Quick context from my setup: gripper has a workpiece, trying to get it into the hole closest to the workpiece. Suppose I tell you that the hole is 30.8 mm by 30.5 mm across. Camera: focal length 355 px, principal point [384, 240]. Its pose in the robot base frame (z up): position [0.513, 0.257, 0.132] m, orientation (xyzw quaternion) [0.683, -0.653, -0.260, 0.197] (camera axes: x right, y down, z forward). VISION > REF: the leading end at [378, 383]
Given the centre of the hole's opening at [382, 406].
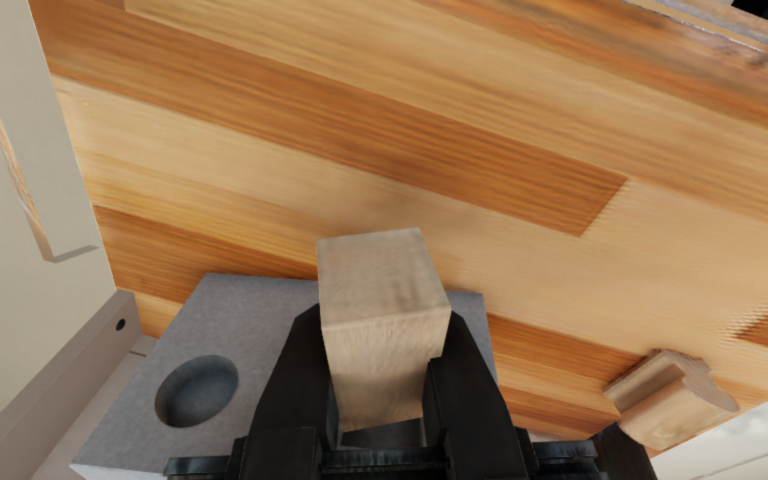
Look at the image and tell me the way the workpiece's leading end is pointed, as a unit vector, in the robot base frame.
[-1.00, 0.00, -0.09]
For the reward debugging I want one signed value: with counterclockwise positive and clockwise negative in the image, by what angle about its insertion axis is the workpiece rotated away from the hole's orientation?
16°
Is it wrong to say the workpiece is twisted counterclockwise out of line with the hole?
No
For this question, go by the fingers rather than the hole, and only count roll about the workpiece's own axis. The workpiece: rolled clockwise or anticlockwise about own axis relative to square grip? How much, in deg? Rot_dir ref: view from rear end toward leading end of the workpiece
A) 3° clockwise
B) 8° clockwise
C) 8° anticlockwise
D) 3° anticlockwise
C
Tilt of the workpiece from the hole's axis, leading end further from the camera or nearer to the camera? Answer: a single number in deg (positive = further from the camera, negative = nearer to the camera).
+5
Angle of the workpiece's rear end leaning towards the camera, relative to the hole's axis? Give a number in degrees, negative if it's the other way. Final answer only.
+5
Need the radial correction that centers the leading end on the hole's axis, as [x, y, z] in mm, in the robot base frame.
[0.0, -2.0, 1.9]
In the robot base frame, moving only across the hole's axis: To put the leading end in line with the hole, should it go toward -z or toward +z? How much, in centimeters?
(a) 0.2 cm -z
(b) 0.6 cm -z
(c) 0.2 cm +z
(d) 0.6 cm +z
c
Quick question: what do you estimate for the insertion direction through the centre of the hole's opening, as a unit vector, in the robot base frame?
[-1.00, 0.00, 0.00]
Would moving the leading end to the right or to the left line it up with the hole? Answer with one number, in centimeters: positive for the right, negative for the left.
+0.2
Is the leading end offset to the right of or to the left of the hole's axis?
left
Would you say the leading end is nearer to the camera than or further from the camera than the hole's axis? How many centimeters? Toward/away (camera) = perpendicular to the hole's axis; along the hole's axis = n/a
further, 0.2 cm
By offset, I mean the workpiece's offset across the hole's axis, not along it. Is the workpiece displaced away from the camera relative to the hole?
Yes
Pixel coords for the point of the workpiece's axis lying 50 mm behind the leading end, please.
[377, 297]
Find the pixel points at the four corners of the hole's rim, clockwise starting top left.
[350, 366], [423, 373], [422, 454], [335, 445]
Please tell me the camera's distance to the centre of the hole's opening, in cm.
14.9 cm
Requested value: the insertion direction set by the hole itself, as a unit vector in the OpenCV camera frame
[-0.01, 0.79, 0.61]
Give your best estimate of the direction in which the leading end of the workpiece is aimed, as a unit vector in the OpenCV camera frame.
[-0.01, 0.73, 0.68]
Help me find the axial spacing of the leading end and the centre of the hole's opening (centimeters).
1.3 cm
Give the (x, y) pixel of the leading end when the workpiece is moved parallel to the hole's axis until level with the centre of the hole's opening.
[378, 400]
